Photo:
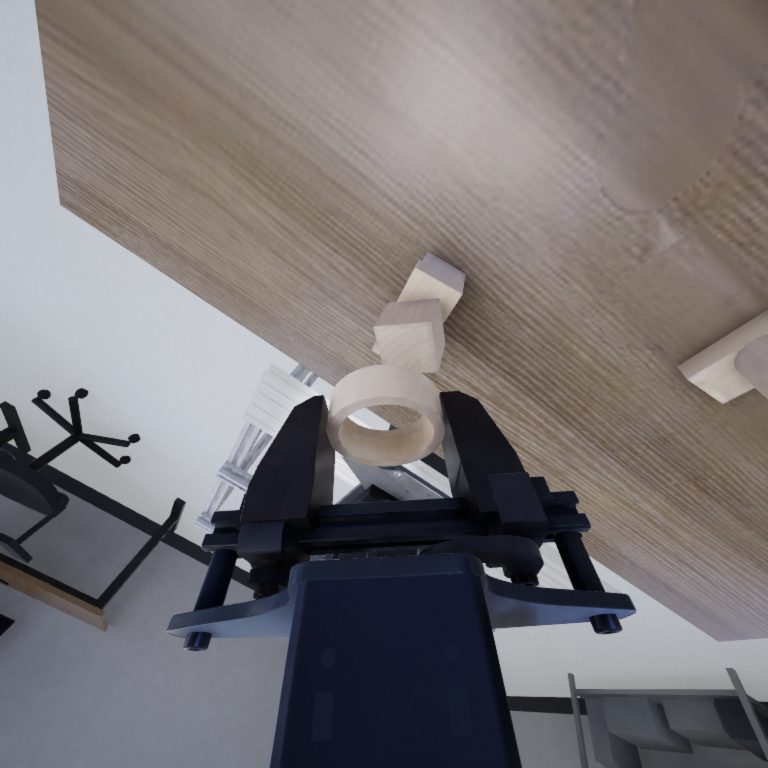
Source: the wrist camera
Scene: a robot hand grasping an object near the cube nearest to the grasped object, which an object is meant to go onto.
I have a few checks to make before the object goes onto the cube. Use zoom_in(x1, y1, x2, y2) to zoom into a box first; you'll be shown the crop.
zoom_in(310, 290, 530, 510)
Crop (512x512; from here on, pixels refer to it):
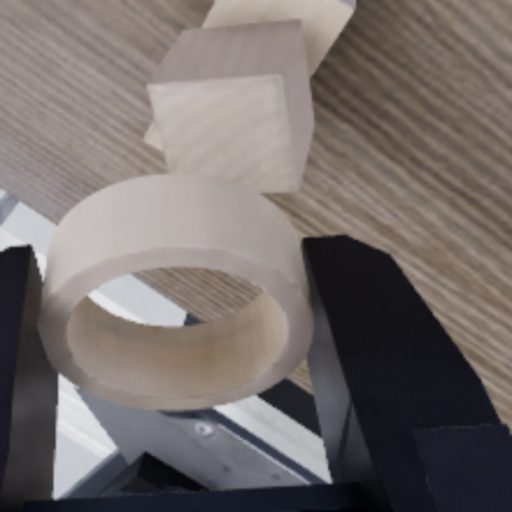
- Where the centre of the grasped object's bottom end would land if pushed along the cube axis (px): x=229, y=132
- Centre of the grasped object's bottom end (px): x=174, y=265
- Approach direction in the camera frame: [0.26, -0.58, 0.77]
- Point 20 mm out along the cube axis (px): x=202, y=190
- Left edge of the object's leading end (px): x=48, y=244
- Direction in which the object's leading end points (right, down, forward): [-0.02, -0.70, 0.71]
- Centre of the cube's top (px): x=223, y=140
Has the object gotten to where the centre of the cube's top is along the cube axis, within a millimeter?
No
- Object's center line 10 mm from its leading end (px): x=176, y=313
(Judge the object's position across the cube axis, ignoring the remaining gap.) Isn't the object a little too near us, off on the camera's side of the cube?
Yes
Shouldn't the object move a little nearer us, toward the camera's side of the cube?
No
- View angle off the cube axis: 32°
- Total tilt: 18°
